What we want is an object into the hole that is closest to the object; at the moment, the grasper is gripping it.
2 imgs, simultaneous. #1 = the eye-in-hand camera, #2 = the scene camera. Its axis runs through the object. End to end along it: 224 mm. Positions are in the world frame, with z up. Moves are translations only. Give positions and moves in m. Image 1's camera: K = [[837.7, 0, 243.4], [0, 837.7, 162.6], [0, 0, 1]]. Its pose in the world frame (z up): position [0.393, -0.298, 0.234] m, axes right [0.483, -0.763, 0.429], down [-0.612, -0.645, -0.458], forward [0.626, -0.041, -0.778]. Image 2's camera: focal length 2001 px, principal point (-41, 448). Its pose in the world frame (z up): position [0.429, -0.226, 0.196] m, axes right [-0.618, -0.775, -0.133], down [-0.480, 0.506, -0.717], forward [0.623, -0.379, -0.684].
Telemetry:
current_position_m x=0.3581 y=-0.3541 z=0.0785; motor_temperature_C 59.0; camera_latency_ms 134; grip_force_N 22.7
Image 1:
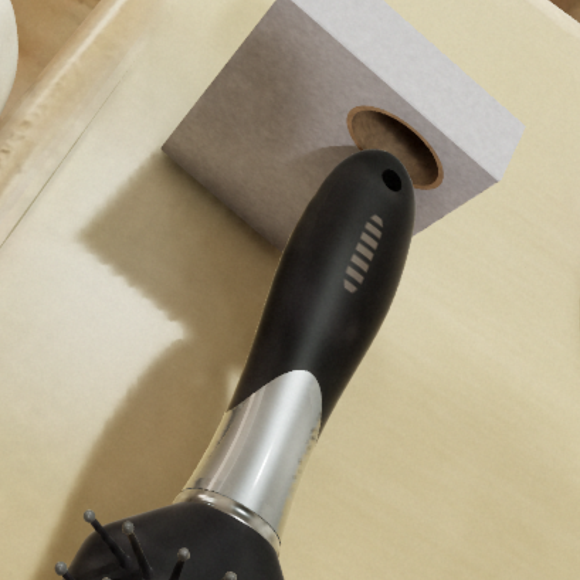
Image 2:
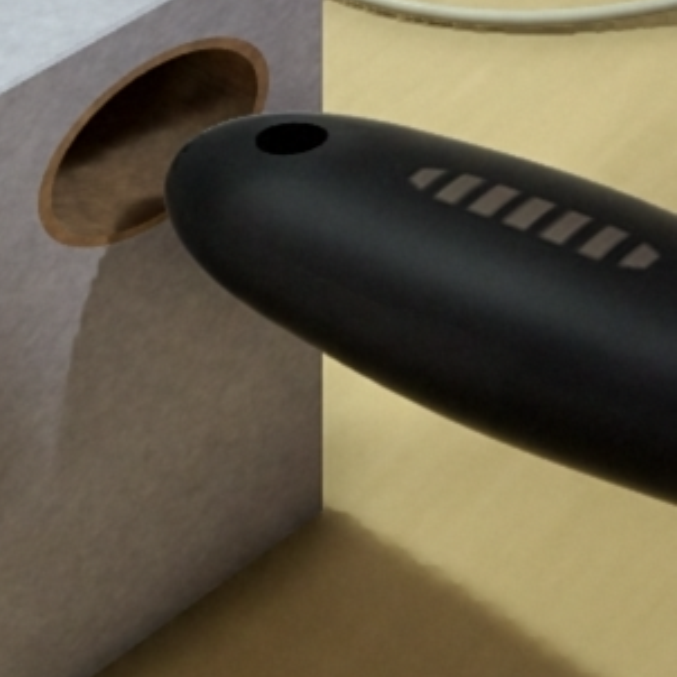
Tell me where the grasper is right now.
x=0.3581 y=-0.3541 z=0.0785
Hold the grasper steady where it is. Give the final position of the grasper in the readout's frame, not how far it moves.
x=0.3581 y=-0.3541 z=0.0785
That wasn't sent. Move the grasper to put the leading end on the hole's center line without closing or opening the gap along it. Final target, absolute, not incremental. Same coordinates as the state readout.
x=0.3581 y=-0.3536 z=0.0788
